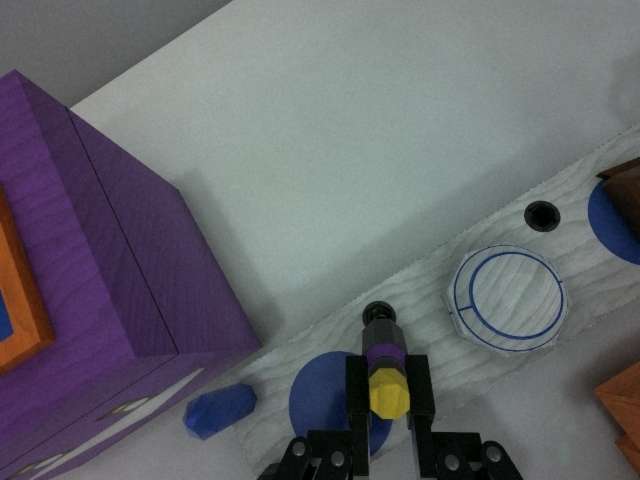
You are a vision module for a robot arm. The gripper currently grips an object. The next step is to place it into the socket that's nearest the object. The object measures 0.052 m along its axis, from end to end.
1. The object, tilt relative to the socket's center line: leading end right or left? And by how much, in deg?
left, 1 deg
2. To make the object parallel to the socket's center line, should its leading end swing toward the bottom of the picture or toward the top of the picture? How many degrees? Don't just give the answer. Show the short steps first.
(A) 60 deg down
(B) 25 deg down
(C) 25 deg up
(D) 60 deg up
Leading end at (380, 322)
50 mm back along its center line: (389, 398)
If it were straight, that would be at (381, 314)
The difference has a component of 85.2 px toward the bottom of the picture
At about 4.02 px/mm, that's 85.2 / 4.02 = 21.2 mm
Its top leans asin(21.2 / 50) = 25° that way, so its leading end points toward the top of the picture
So: B
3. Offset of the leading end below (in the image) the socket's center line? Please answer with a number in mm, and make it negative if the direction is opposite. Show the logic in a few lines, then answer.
Leading end at (380, 322), socket at (379, 317)
Gap along the axis ≈ 8.9 mm
Pushed straight in, it lands at (380, 322)
Its miss has a component of 5.3 px toward the bottom of the picture
Scale that way ≈ 2.46 px/mm
Offset = 5.3 / 2.46 = 2.2 mm
So: +2.2
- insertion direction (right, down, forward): [0.15, 0.25, 0.96]
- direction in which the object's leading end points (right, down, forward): [0.12, -0.18, 0.98]
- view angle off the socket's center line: 3 deg
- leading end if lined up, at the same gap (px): (379, 316)
